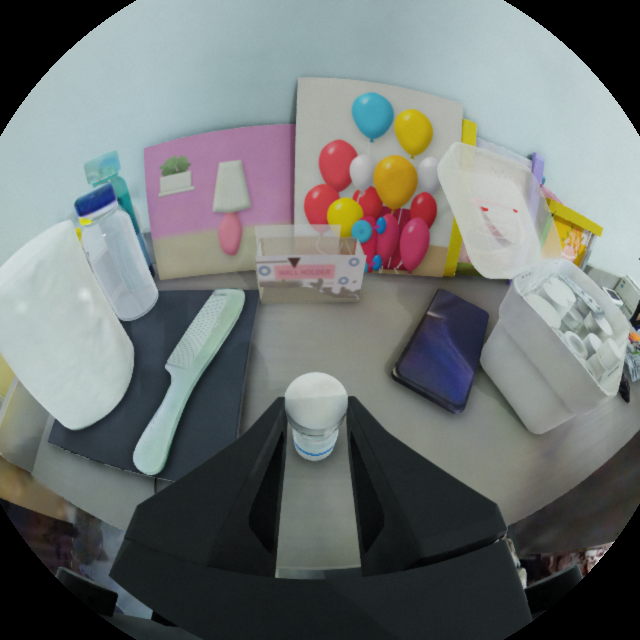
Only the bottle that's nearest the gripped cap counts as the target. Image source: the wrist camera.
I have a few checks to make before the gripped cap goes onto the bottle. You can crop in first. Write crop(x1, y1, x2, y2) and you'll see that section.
crop(250, 370, 390, 510)
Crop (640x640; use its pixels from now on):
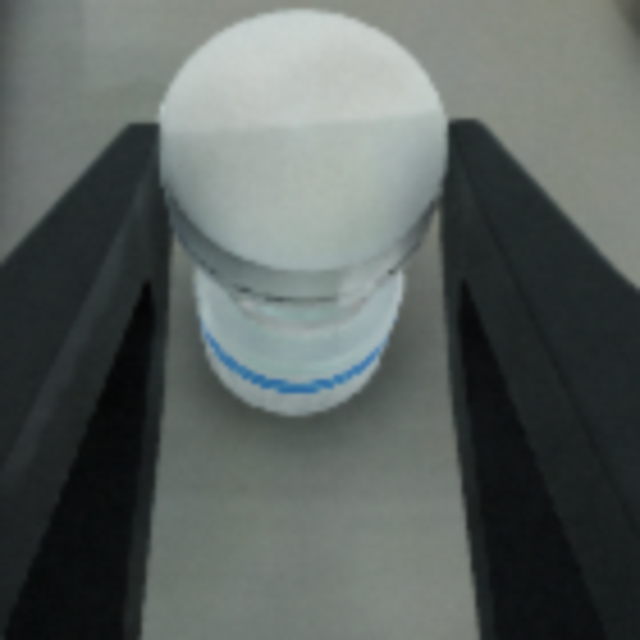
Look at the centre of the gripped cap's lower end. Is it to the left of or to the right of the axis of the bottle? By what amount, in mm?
0.7 mm left
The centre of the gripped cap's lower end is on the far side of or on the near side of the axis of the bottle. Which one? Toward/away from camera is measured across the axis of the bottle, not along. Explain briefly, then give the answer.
Leading end at [300, 180], bottle at [301, 255]
Gap along the axis ≈ 39.2 mm
Pushed straight on, it lands at [293, 295]
Its miss has a component of 40.1 px to the near side
Scale that way ≈ 7.07 px/mm
Offset = 40.1 / 7.07 = 5.7 mm
Final answer: Near side
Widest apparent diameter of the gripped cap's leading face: 274 px
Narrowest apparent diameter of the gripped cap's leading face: 249 px
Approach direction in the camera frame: [-0.04, 0.68, 0.73]
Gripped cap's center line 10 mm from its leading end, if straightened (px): [303, 139]
